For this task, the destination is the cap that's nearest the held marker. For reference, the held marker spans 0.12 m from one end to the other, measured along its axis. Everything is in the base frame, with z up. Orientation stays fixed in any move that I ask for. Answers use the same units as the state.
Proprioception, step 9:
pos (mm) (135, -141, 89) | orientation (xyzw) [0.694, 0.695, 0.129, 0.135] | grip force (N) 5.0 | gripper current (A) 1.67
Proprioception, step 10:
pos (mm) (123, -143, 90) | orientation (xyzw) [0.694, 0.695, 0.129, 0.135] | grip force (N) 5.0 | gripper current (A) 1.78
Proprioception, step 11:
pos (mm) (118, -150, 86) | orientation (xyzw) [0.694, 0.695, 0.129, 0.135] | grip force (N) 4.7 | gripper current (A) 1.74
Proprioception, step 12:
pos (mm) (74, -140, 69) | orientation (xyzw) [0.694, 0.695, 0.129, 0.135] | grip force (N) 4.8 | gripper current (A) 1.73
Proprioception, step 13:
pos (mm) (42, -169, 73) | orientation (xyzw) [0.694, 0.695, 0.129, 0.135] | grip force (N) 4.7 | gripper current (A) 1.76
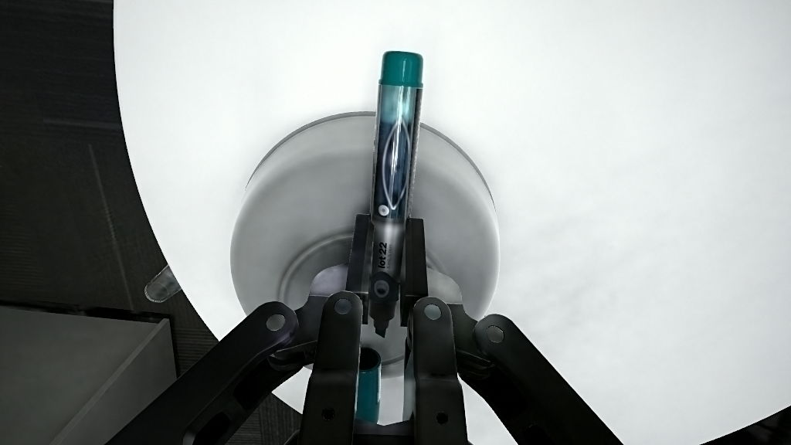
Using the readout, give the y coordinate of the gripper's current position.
-169
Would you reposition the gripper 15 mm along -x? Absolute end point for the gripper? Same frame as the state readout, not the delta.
(27, -169, 73)
